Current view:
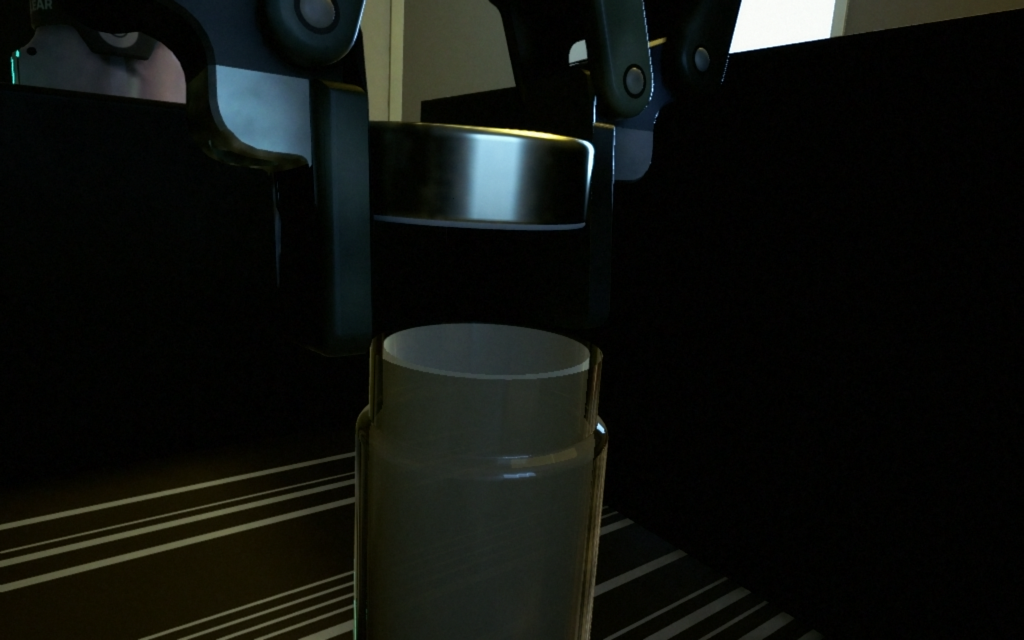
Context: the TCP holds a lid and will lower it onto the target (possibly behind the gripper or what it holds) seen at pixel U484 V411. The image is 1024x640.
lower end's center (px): (457, 216)
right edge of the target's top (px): (604, 416)
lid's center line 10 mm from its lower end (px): (460, 157)
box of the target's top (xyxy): [359, 376, 605, 462]
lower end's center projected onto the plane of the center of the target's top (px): (449, 401)
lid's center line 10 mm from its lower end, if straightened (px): (459, 157)
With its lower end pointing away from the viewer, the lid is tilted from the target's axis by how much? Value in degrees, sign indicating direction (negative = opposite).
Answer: 1
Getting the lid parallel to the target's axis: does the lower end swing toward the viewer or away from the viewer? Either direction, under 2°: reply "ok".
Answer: ok
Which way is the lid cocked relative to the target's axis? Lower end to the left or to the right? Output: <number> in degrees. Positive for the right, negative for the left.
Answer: 0
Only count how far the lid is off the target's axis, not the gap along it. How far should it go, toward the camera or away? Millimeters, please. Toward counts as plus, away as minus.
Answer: +4.7 mm
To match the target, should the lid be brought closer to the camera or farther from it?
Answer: Closer
